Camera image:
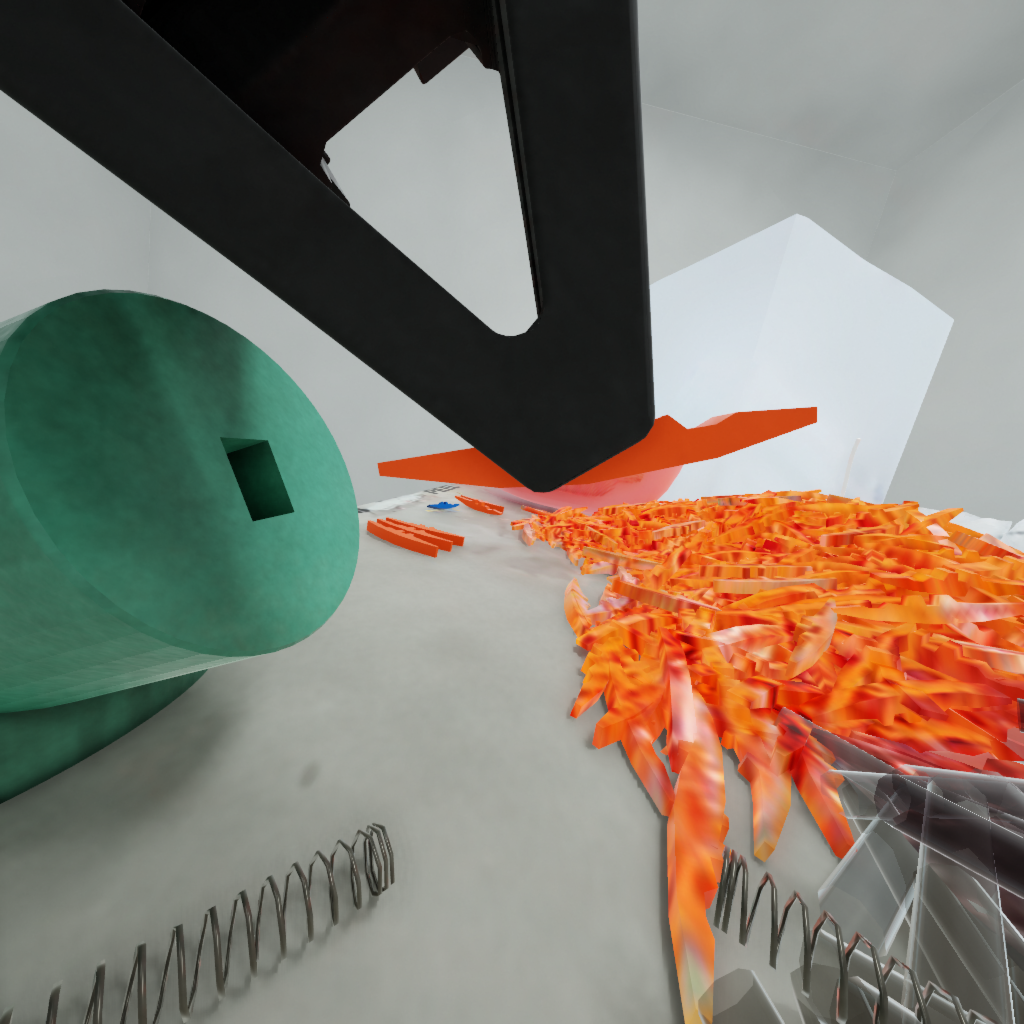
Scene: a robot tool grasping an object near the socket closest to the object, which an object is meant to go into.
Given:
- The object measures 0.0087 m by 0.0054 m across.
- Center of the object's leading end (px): (388, 469)
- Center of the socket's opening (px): (260, 478)
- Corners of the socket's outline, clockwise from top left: (219, 437), (267, 440), (294, 512), (252, 521)
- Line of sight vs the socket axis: 51.3°
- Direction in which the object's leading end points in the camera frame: [-0.99, 0.12, 0.10]
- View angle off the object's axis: 66.2°
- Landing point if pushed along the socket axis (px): (242, 513)
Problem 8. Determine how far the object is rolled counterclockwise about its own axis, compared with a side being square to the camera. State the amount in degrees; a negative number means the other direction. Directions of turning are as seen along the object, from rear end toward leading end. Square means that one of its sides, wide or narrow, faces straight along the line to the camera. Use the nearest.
-0.5
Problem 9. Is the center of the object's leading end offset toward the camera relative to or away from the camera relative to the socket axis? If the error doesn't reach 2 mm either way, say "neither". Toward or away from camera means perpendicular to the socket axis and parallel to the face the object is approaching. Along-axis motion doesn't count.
Toward
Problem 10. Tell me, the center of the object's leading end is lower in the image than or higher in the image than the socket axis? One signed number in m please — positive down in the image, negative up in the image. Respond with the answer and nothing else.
0.0038
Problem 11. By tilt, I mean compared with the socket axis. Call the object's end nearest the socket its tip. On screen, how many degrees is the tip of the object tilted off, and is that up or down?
8.2°, up
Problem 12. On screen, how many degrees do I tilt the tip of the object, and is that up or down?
8.2°, down
